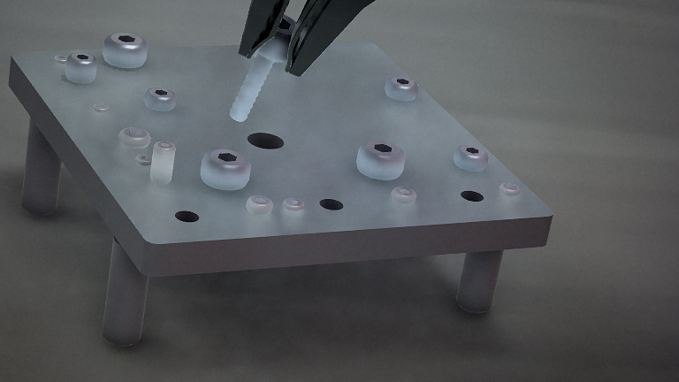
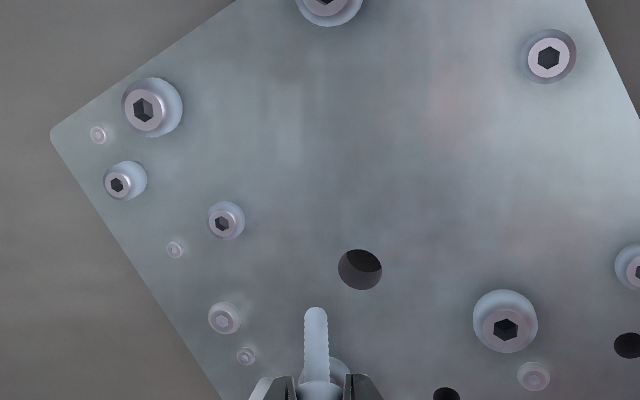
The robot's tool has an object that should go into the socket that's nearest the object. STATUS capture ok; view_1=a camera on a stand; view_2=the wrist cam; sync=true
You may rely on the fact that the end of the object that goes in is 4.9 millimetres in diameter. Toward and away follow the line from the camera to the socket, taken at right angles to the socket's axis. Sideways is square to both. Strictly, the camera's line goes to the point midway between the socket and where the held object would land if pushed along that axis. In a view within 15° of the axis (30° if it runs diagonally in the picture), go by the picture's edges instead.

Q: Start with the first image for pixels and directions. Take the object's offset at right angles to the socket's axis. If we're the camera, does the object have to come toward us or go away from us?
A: away from us
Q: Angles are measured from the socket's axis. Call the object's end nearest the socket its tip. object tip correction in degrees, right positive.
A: 14
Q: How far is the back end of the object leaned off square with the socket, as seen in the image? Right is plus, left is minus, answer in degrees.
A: 14°
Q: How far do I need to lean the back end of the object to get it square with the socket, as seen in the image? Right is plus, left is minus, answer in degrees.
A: -14°
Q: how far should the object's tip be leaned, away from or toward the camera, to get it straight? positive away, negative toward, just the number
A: -11°
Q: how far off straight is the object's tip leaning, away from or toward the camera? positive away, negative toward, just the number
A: +11°
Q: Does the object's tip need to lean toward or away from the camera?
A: It needs to lean toward the camera.
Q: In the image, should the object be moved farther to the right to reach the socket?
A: Yes
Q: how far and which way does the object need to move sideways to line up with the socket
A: 8 mm right
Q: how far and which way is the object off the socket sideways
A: 8 mm left
